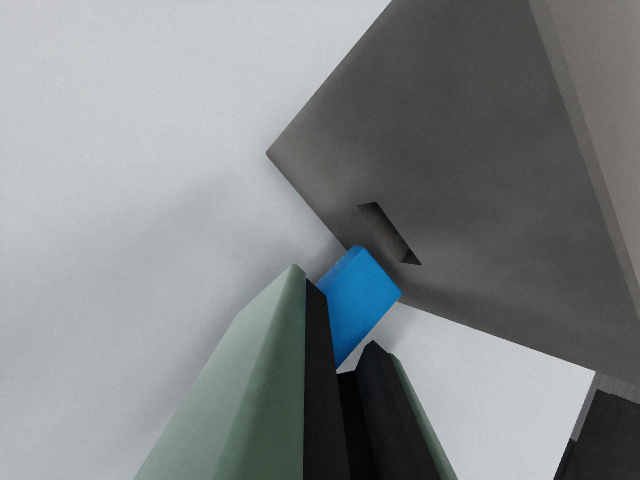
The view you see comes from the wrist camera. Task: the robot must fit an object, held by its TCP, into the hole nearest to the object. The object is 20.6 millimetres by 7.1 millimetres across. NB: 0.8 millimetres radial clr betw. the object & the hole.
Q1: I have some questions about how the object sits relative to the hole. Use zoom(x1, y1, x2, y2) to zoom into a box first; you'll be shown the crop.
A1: zoom(310, 170, 490, 350)
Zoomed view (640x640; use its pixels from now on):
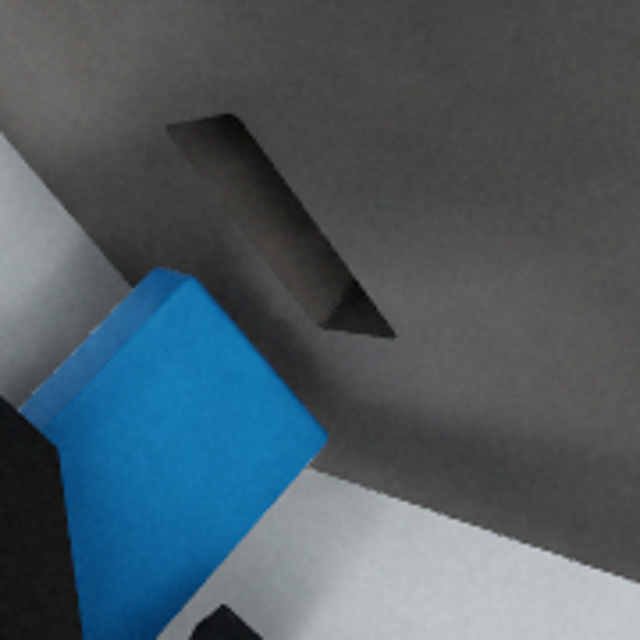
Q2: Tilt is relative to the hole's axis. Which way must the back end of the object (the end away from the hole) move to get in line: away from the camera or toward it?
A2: Toward it
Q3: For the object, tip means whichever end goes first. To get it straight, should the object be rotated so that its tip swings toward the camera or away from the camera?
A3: Away from the camera
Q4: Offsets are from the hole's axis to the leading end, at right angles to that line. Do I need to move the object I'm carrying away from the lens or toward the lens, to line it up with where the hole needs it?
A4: I need to move it toward the lens.
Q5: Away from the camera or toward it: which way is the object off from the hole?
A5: away
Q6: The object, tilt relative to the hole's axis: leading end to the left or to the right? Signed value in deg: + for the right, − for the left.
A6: 4
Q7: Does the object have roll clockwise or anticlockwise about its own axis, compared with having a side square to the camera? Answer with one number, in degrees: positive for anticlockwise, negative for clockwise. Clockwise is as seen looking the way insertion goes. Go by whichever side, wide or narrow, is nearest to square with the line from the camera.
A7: -31
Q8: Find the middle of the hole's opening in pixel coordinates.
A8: (280, 232)
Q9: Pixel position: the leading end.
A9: (244, 350)
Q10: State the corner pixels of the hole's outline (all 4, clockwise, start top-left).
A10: (161, 125), (235, 112), (400, 340), (316, 327)
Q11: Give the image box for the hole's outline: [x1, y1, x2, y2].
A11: [161, 112, 400, 340]
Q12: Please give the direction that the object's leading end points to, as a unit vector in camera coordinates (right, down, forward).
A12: [0.69, -0.70, 0.17]
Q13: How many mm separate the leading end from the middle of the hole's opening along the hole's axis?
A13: 3.5 mm
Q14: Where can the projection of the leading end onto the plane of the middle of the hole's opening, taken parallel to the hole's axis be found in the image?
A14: (268, 320)
